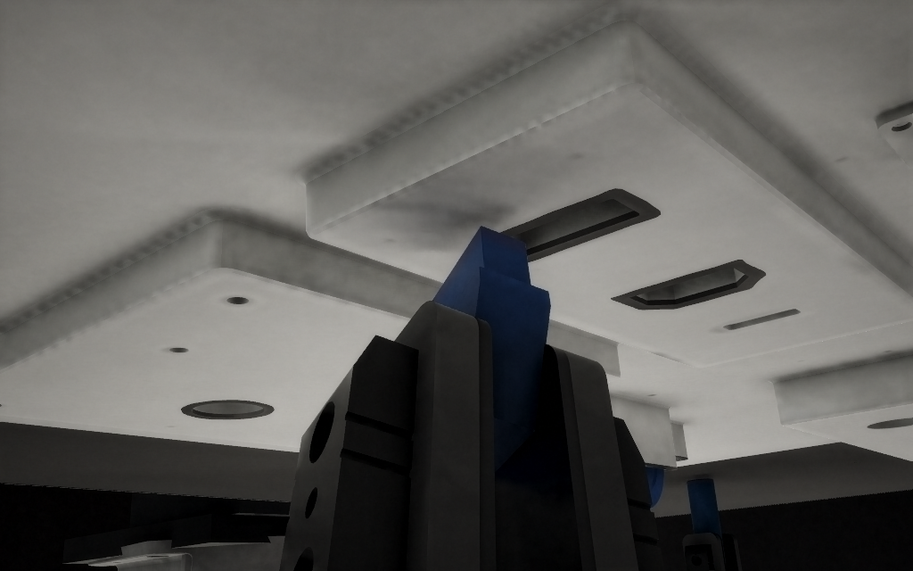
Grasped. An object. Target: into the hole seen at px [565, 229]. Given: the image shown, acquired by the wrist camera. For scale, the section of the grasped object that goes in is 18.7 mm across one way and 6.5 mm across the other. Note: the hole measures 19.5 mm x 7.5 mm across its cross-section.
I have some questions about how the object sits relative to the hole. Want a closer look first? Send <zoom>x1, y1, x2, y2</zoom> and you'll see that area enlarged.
<zoom>190, 40, 690, 540</zoom>
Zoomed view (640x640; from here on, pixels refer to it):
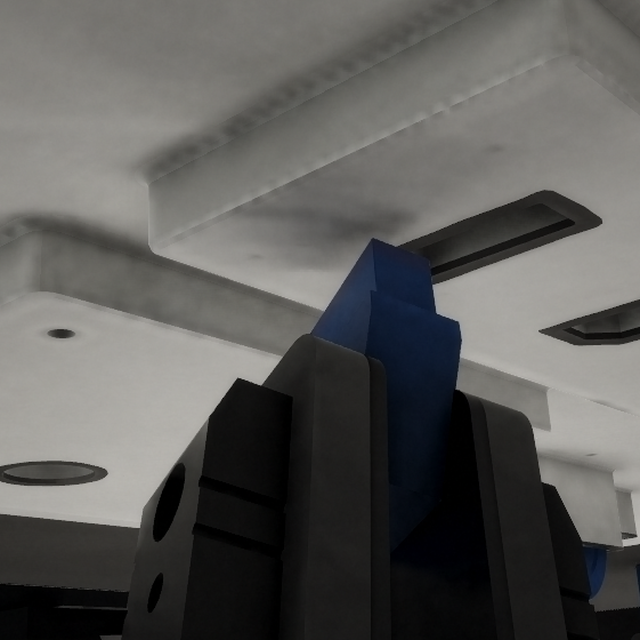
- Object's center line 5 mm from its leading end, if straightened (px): [362, 356]
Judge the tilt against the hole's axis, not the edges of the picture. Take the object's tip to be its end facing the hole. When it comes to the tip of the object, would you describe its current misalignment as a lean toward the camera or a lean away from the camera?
Away
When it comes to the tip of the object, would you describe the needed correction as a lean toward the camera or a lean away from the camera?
Toward
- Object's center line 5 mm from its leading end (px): [360, 344]
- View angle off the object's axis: 43°
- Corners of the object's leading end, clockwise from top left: [372, 236], [430, 258], [347, 375], [293, 358]
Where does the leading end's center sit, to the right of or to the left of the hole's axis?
Left
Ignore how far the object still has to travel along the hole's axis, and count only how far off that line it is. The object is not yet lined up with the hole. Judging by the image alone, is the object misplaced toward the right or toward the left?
Toward the left
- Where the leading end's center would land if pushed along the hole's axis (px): [355, 252]
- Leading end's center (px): [359, 310]
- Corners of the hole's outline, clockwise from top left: [386, 260], [540, 201], [579, 223], [427, 277]
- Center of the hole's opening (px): [480, 242]
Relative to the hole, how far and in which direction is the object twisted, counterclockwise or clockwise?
It's twisted 22° counterclockwise.
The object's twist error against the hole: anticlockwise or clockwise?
The twist error is anticlockwise.
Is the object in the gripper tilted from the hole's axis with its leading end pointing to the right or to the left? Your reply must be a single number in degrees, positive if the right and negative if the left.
-1
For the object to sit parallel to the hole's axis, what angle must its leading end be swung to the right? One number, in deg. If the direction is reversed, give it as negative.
1
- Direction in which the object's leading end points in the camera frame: [-0.02, -0.68, 0.73]
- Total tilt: 27°
